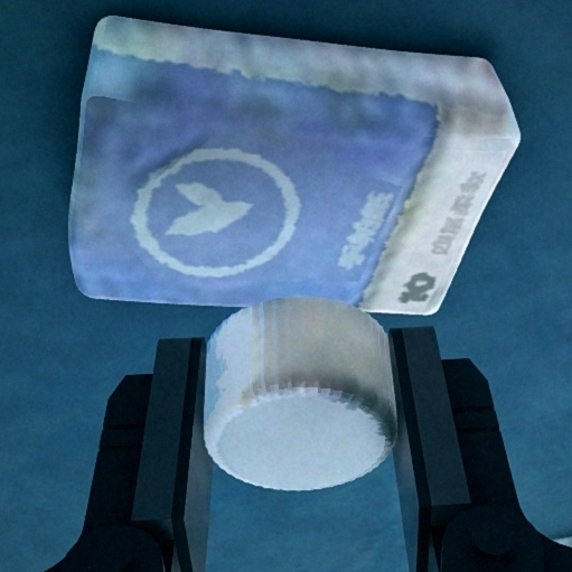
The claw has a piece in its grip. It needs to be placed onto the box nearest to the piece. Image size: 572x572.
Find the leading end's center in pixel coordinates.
(298, 355)
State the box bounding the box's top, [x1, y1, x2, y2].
[66, 99, 523, 320]
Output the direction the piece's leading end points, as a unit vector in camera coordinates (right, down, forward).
[-0.05, -0.74, 0.67]
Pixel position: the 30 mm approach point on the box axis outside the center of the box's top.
(298, 362)
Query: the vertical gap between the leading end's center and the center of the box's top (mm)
31.9
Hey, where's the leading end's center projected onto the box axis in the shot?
(299, 371)
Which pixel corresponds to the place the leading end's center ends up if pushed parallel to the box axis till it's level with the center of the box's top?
(282, 208)
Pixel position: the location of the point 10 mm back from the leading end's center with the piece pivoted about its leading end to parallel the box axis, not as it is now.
(304, 408)
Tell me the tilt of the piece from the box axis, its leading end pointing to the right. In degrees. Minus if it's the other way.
3
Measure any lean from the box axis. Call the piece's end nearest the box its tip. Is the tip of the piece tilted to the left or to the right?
The tip is tilted to the right.
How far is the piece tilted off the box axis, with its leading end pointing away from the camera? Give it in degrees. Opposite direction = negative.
3
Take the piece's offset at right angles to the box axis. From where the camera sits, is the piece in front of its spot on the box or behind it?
in front
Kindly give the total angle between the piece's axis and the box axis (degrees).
5
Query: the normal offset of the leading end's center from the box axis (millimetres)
4.9
